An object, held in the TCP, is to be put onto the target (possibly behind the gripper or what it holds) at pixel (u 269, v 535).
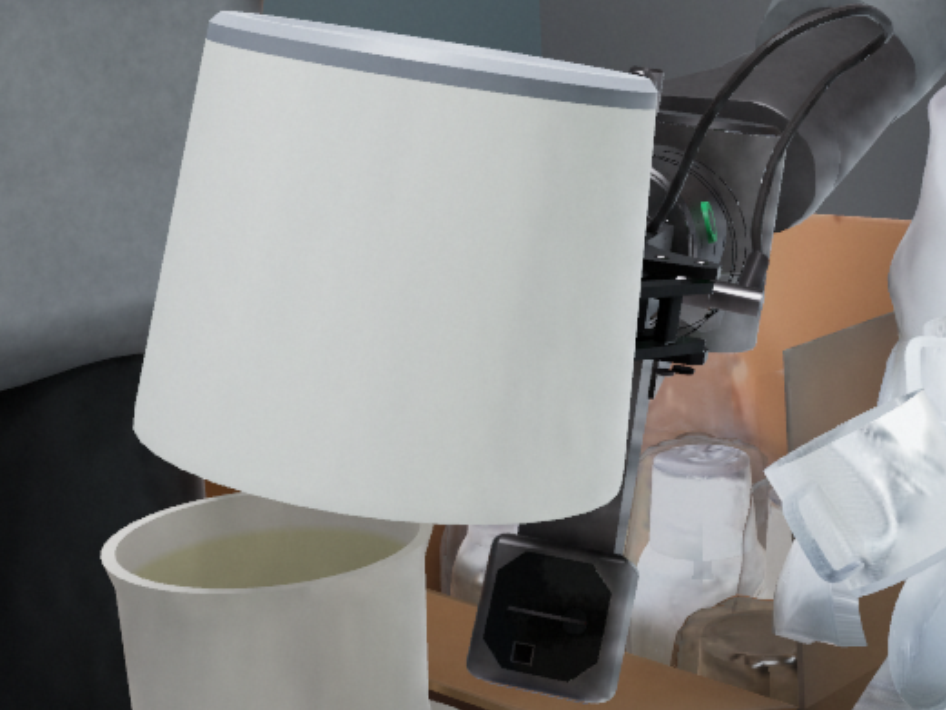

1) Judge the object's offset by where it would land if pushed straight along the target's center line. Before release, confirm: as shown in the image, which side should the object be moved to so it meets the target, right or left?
Left
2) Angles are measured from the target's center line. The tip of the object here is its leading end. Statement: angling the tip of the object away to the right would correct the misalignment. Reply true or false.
true
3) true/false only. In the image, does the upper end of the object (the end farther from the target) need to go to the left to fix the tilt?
true
